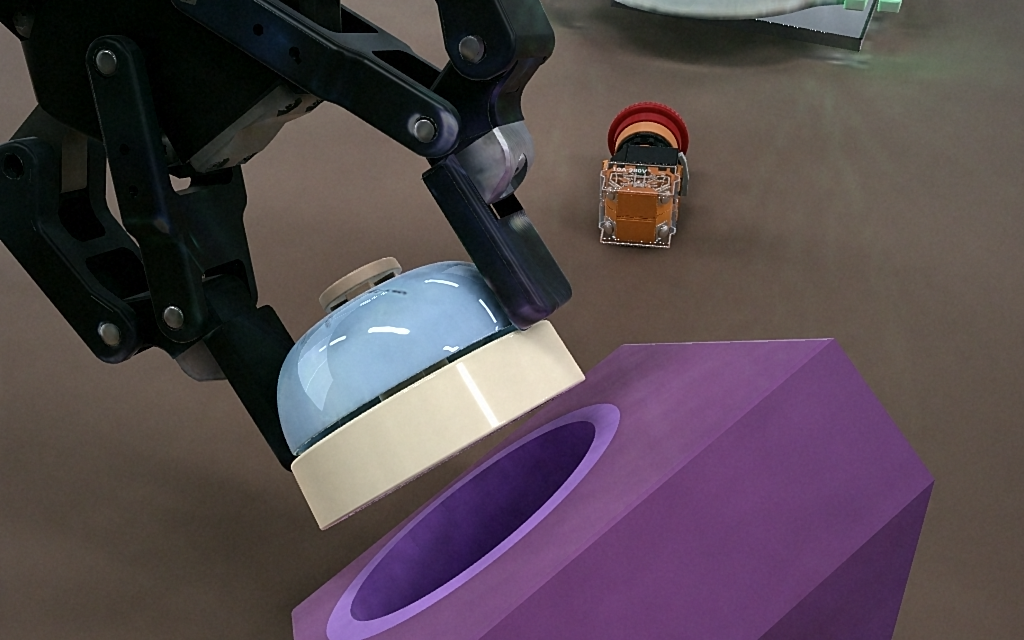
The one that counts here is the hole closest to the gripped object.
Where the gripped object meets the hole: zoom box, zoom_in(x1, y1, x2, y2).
zoom_in(180, 30, 790, 640)
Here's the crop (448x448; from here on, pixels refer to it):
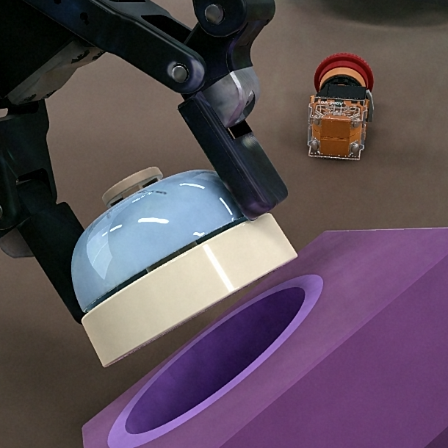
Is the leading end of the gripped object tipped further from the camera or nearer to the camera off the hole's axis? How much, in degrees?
nearer, 10 degrees
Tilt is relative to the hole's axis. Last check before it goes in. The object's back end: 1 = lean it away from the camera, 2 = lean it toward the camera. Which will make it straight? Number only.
2
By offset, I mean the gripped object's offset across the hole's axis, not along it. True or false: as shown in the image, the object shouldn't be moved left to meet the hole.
False
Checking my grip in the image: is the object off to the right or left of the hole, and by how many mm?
Right, 5.4 mm
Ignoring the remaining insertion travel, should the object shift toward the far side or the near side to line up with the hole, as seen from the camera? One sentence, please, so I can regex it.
It should shift toward the far side.
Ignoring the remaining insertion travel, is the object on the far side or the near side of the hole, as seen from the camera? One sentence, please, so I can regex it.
It is on the near side.
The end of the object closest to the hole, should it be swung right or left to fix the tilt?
It should be swung right.
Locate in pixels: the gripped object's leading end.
(202, 311)
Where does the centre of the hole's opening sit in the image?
(214, 356)
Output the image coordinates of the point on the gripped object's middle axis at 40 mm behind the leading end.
(138, 197)
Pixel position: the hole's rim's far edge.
(202, 338)
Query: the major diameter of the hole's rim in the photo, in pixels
226 px
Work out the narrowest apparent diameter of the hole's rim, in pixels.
51 px
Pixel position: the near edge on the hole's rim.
(231, 380)
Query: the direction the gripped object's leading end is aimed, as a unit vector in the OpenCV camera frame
[0.50, 0.86, -0.09]
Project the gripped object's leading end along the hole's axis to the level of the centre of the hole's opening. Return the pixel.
(229, 346)
